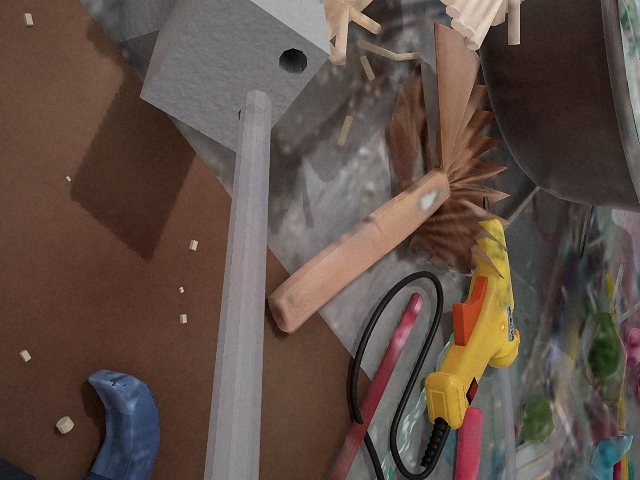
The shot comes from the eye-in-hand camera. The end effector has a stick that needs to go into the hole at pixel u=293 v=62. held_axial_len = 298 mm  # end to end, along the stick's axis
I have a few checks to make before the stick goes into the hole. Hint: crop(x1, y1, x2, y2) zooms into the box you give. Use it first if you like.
crop(130, 0, 360, 230)
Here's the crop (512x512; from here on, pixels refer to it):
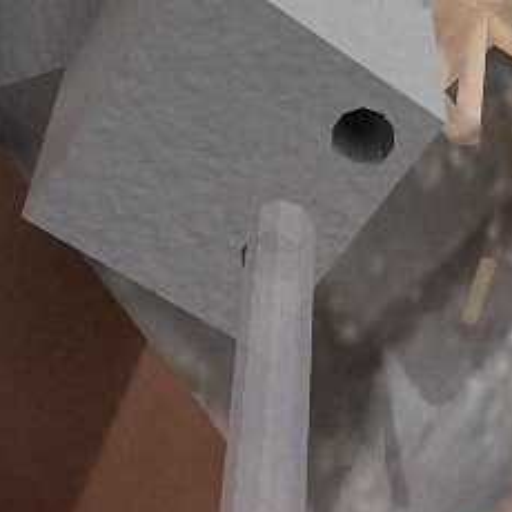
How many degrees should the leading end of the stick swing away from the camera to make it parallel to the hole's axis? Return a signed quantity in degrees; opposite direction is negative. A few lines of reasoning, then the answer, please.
If it were straight, the stick would be seen about 29° from end-on
It's seen about 29° from end-on
Its rear end leans 29 - 29 = 0°
=> 0
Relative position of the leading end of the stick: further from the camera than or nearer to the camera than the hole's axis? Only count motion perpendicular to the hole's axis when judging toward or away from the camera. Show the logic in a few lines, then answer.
Leading end at (282, 228), hole at (363, 138)
Gap along the axis ≈ 30.4 mm
Pushed straight in, it lands at (286, 104)
Its miss has a component of 33.4 px nearer to the camera
Scale that way ≈ 7.66 px/mm
Offset = 33.4 / 7.66 = 4.4 mm
=> nearer
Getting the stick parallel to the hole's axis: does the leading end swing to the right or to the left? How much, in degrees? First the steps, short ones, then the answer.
Leading end at (282, 228)
30 mm back along its center line: (271, 393)
If it were straight, that would be at (276, 392)
The difference has a component of 4.9 px to the left
At about 11.02 px/mm, that's 4.9 / 11.02 = 0.4 mm
Its rear end leans asin(0.4 / 30) = 1° that way, so its leading end points to the right
=> left, 1°
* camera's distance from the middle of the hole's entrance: 19.5 cm
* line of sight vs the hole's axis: 26°
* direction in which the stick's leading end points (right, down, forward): [-0.04, -0.65, 0.76]
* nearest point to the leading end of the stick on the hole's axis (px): (369, 265)
